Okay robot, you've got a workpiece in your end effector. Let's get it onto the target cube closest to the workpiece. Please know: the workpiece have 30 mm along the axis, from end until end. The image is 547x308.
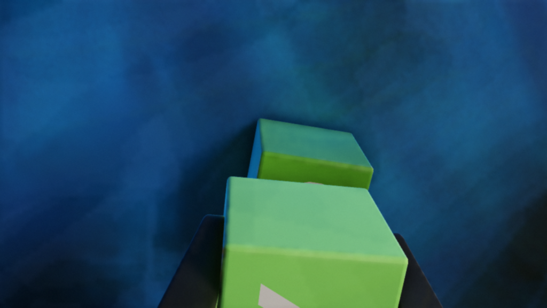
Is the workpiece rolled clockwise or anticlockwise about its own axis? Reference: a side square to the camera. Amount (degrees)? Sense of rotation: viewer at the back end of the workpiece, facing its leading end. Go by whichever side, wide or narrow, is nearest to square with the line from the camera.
clockwise, 17 degrees
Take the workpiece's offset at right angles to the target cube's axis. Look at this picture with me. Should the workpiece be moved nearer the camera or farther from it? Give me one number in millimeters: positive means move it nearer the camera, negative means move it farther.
-6.3 mm
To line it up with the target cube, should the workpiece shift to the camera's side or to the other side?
the other side
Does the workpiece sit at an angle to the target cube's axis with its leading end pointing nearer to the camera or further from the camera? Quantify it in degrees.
further, 2 degrees
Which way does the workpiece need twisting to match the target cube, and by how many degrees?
Clockwise, 4°
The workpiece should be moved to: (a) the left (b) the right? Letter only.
b
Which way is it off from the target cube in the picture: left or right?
Left
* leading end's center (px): [289, 244]
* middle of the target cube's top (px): [307, 212]
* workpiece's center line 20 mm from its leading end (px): [299, 297]
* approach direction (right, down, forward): [-0.06, -0.36, 0.93]
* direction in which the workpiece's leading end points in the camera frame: [-0.06, -0.33, 0.94]
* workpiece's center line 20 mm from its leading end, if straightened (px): [298, 300]
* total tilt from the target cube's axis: 2 degrees
